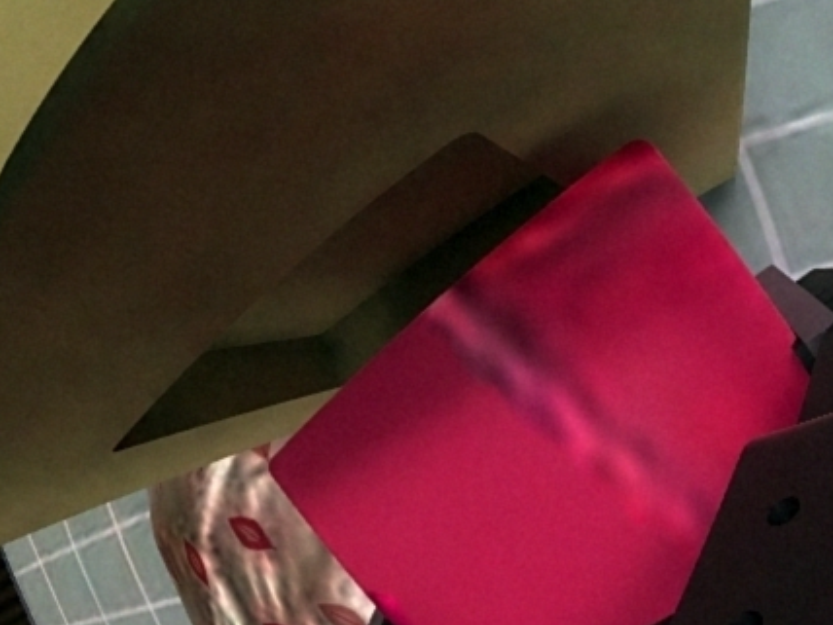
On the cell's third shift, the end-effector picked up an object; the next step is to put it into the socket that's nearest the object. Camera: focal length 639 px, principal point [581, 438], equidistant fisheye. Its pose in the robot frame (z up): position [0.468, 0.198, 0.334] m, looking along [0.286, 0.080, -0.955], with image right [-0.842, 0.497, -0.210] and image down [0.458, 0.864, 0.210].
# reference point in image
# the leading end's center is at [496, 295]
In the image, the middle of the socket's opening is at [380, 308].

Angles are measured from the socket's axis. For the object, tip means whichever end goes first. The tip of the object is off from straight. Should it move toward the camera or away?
away

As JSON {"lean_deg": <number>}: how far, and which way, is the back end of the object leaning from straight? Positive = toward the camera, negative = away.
{"lean_deg": -2}

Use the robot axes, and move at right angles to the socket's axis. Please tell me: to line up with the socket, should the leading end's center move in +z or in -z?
+z

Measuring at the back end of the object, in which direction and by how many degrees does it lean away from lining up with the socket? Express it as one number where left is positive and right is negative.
-8°

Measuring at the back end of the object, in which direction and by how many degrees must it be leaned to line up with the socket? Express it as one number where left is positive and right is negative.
+8°

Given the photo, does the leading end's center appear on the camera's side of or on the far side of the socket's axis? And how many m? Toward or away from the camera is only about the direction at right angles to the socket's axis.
0.0064 m to the far side

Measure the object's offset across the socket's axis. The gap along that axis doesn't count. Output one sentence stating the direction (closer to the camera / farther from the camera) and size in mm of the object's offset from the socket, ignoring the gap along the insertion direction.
The object is 6.4 mm farther from the camera.

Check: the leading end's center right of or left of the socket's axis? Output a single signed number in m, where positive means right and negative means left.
0.0185

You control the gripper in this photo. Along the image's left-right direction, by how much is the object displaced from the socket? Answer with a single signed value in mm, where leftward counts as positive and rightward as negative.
-18.5 mm

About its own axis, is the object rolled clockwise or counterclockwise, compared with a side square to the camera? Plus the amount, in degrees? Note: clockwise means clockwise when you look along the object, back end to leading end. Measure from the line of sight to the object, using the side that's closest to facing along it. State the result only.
16 deg counterclockwise

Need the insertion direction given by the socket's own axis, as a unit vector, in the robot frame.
[0.00, -1.00, 0.00]

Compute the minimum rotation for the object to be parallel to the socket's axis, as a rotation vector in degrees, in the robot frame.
[5, 0, -7]
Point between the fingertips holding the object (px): [613, 441]
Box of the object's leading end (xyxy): [258, 129, 666, 467]
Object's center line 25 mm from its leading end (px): [582, 407]
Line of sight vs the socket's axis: 76 deg
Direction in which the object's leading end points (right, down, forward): [-0.61, -0.79, -0.12]
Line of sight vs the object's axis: 82 deg
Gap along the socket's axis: 0.0069 m
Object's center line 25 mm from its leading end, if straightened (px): [567, 418]
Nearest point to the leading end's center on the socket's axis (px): [399, 343]
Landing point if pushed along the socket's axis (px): [478, 263]
